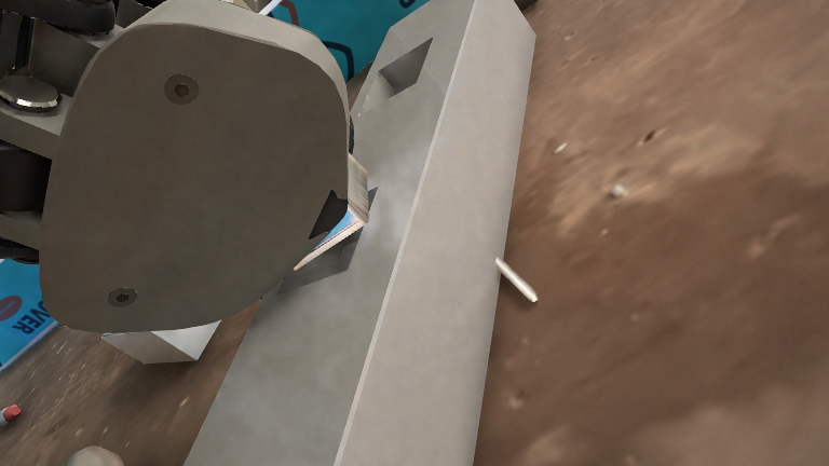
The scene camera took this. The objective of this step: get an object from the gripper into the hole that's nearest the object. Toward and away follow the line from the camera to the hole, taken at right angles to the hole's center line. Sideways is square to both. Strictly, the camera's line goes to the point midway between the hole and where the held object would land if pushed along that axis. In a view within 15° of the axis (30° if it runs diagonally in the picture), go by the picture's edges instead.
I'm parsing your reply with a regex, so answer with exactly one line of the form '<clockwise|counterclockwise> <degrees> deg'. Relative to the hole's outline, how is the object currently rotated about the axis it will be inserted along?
counterclockwise 22 deg

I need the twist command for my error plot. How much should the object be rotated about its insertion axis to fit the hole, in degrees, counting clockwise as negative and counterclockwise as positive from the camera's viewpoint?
-22°

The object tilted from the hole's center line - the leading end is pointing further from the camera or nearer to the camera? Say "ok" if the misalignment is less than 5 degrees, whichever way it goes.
ok

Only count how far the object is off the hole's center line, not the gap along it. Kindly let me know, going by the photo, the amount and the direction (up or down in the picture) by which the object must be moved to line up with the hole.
Down, 4 mm

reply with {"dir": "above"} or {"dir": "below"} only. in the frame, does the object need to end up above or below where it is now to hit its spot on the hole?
{"dir": "below"}

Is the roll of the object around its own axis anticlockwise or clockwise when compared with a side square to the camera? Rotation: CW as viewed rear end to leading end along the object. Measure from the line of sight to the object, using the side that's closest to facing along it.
clockwise

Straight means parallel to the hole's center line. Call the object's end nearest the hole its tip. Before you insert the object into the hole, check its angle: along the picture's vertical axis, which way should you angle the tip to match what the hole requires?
Up
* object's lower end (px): (332, 218)
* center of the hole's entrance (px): (327, 240)
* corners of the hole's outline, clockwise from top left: (312, 216), (378, 186), (347, 269), (276, 295)
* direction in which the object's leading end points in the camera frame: [0.58, 0.64, 0.50]
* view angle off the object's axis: 66 degrees
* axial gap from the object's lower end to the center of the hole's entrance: 2 mm
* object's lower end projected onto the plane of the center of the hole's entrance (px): (339, 224)
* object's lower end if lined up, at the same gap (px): (321, 234)
